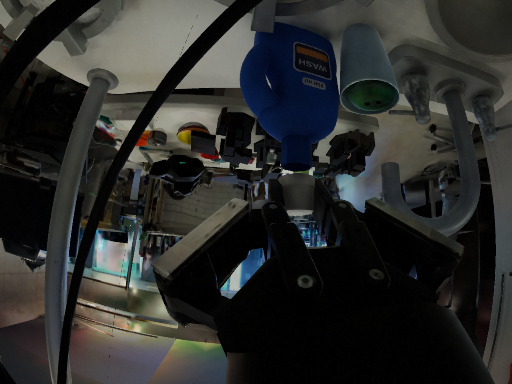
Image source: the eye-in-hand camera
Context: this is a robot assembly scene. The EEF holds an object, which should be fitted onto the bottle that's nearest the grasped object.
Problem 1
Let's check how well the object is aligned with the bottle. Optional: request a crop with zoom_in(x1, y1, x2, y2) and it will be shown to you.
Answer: zoom_in(250, 140, 350, 240)
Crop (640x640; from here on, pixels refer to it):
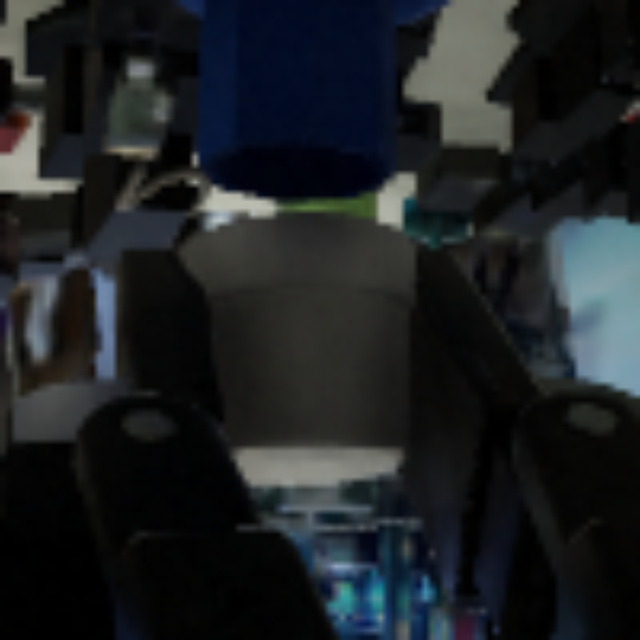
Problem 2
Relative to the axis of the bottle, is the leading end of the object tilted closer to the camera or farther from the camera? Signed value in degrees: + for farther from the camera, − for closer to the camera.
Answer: 3
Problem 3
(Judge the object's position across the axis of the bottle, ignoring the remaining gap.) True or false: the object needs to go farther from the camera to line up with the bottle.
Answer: False
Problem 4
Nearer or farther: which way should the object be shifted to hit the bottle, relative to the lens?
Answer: Nearer
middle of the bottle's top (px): [296, 172]
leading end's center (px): [294, 254]
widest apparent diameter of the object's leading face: 238 px
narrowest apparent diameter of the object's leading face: 81 px
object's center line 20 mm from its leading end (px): [303, 438]
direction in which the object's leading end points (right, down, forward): [0.00, -0.96, 0.30]
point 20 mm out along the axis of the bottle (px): [290, 366]
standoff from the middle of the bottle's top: 5.5 mm
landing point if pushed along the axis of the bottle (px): [295, 204]
